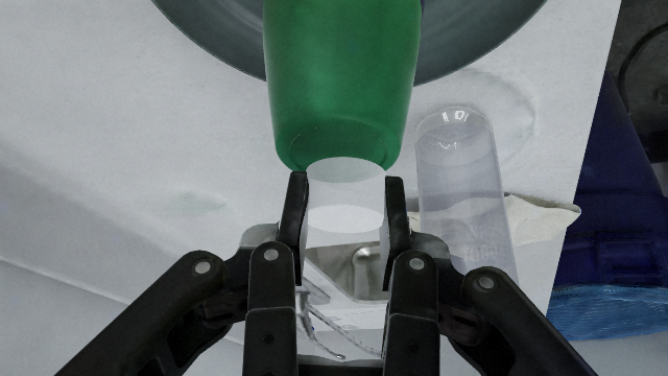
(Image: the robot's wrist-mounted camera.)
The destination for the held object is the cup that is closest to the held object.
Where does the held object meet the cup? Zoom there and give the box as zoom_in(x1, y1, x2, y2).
zoom_in(210, 30, 500, 320)
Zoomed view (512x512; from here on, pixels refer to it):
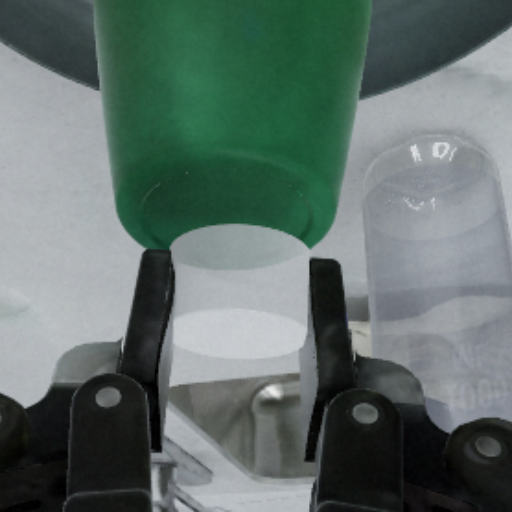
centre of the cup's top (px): (225, 217)
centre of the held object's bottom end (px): (239, 256)
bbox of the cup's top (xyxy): [114, 149, 337, 271]
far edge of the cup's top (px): (224, 271)
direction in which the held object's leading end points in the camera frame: [0.05, -0.92, 0.39]
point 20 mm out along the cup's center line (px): (223, 293)
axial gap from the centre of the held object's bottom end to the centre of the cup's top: 18 mm
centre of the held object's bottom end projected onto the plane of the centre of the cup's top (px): (241, 187)
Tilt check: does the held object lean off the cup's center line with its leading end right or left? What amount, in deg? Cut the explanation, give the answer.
right, 1.2 degrees
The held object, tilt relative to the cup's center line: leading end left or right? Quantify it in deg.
right, 1.2 degrees
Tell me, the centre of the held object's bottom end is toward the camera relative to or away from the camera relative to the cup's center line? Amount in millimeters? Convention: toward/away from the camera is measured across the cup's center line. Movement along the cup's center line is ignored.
toward, 12 mm
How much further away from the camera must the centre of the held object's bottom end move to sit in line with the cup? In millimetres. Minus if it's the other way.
12
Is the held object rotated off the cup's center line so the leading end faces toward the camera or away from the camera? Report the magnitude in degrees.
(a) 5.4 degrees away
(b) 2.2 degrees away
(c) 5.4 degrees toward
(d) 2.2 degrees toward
c
